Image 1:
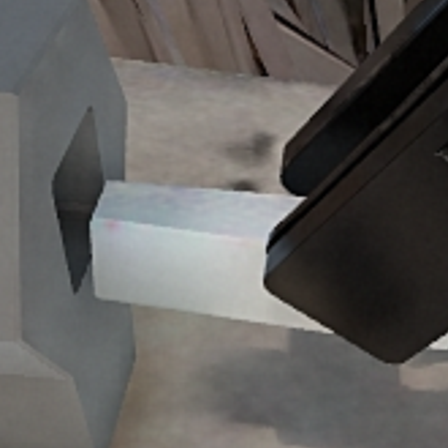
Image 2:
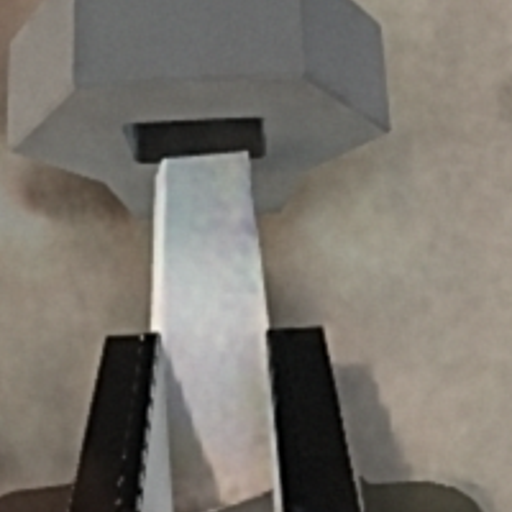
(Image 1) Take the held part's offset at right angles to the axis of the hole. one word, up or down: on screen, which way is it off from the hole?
down

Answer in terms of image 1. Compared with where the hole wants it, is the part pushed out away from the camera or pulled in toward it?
Pushed out

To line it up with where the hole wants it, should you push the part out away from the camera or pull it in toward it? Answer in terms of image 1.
Pull in

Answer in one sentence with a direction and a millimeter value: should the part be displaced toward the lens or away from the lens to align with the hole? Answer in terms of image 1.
It should be displaced 3.7 mm toward the lens.
